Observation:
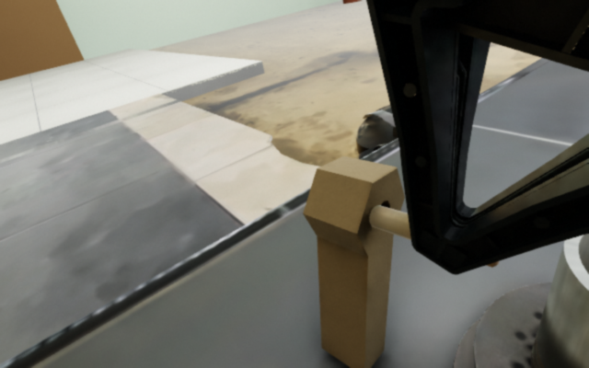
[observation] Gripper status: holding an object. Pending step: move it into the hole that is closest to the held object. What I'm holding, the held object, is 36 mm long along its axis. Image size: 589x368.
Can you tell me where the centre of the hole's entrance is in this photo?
(383, 213)
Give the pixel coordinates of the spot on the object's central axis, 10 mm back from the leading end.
(402, 224)
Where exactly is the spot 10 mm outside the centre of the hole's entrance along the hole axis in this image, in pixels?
(411, 222)
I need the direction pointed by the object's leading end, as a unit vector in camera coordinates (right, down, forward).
[-0.73, -0.21, 0.65]
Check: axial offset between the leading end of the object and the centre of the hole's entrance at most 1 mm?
yes
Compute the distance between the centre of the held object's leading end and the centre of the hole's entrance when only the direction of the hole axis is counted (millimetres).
0.5 mm
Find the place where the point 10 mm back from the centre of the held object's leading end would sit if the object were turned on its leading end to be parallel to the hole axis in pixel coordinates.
(403, 224)
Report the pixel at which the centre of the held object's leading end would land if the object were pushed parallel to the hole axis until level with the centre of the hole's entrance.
(372, 214)
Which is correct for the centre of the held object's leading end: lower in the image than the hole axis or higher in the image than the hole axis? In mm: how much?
lower, 1.5 mm
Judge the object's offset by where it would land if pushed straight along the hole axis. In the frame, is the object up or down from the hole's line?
It's down from the line in the frame.
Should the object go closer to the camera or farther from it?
Farther
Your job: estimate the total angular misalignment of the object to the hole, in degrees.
1 degree
